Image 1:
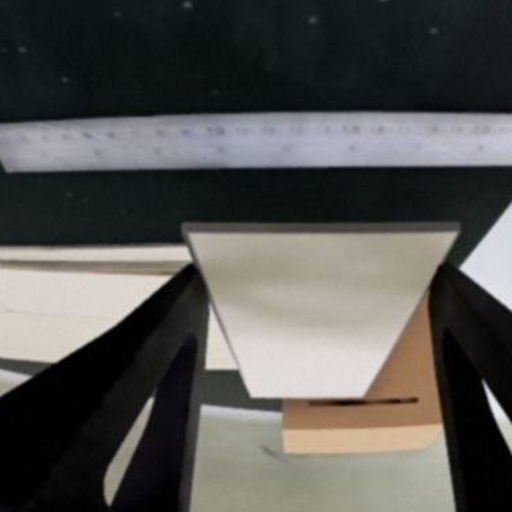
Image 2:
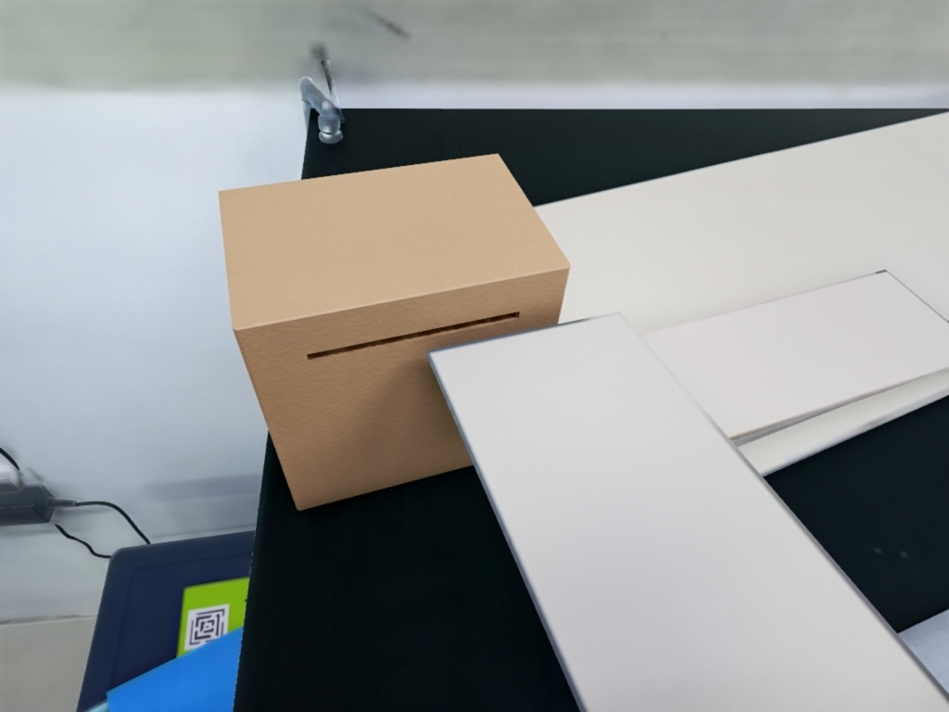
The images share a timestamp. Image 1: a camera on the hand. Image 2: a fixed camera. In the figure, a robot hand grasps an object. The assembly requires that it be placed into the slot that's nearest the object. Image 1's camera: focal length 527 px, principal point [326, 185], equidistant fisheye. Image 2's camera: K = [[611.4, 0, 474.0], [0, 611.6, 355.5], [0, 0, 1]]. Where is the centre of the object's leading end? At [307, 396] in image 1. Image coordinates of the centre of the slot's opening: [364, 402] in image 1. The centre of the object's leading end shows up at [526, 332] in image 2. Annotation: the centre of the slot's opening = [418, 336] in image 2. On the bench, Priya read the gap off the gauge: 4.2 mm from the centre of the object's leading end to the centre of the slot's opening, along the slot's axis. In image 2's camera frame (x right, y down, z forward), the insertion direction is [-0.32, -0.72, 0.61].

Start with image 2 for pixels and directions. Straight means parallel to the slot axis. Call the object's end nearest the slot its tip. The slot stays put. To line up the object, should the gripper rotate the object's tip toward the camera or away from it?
Rotate the tip 7° toward the camera.
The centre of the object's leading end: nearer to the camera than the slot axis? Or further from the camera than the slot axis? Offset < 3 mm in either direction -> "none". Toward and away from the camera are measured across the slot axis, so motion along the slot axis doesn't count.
Further
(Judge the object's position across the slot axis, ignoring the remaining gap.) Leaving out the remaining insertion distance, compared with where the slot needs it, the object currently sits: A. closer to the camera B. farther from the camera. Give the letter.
B
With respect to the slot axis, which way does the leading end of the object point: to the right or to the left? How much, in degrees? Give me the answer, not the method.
Left, 3°
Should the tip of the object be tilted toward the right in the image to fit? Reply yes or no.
yes
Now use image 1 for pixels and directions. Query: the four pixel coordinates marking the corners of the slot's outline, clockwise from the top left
[308, 400], [418, 397], [418, 402], [308, 406]
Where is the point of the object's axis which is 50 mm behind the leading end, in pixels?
[309, 372]
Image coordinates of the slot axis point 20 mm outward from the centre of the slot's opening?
[369, 388]
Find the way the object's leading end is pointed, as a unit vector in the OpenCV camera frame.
[-0.05, 0.55, 0.83]
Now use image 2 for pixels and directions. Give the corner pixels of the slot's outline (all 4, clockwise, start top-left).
[306, 354], [519, 311], [518, 319], [308, 362]
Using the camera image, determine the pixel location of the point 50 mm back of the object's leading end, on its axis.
[627, 489]
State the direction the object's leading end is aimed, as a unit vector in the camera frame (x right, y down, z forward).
[-0.33, -0.63, 0.71]
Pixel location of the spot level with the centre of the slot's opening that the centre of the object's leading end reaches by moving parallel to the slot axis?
[520, 320]
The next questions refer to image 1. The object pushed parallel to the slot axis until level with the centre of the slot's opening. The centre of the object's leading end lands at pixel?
[307, 399]
